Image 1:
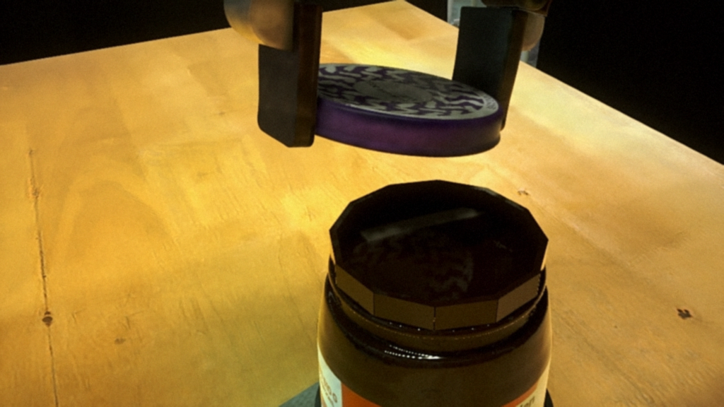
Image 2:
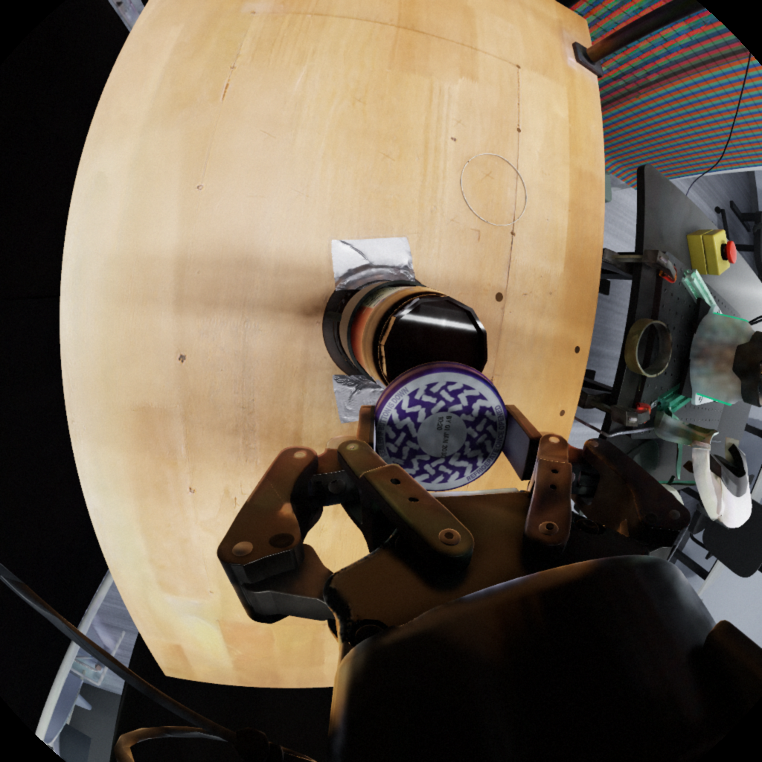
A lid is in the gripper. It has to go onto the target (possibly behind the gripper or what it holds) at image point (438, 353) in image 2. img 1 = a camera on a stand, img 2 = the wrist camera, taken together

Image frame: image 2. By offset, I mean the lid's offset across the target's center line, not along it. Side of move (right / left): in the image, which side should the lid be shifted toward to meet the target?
Right

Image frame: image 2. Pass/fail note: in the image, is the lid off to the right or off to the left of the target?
Off to the left

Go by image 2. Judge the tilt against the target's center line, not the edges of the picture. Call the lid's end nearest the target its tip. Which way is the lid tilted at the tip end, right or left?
Right

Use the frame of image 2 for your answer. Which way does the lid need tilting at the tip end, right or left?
Left

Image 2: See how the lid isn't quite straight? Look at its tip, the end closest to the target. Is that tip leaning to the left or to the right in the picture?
Right

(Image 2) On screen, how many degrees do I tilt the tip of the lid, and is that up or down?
3.3°, down

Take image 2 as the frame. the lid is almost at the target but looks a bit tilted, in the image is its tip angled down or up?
its tip is angled up.

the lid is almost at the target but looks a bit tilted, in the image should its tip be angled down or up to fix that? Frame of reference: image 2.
its tip should be angled down.

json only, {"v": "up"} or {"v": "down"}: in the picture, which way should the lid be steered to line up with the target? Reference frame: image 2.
{"v": "up"}

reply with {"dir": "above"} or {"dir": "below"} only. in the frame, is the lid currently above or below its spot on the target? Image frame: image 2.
{"dir": "below"}
